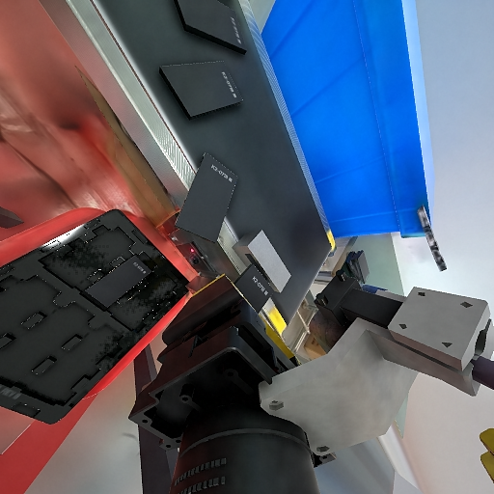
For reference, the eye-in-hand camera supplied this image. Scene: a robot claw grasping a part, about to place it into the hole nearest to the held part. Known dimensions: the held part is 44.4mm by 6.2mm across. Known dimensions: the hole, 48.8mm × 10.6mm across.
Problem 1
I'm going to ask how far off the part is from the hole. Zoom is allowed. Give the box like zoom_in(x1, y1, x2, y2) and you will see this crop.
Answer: zoom_in(210, 220, 310, 320)
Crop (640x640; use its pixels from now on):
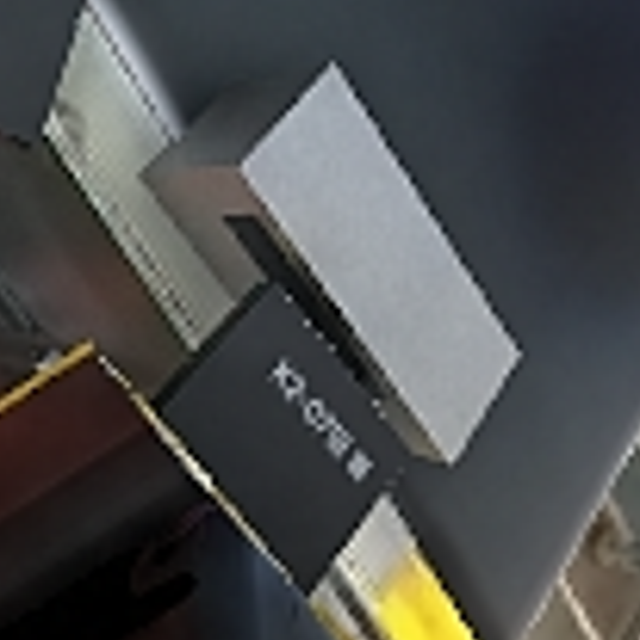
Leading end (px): (338, 367)
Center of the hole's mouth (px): (307, 311)
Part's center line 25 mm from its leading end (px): (253, 472)
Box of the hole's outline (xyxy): [219, 214, 391, 402]
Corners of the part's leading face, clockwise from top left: (257, 278), (276, 278), (415, 452), (394, 448)
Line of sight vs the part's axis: 67°
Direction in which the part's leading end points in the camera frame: [0.62, -0.64, 0.45]
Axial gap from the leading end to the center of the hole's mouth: 5.5 mm
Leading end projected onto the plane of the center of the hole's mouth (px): (353, 345)
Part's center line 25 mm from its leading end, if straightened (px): (259, 475)
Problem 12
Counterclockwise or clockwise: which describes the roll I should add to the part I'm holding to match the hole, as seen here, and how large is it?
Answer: Clockwise, 6°.
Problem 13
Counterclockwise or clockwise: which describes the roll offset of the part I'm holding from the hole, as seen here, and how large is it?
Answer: Counterclockwise, 6°.
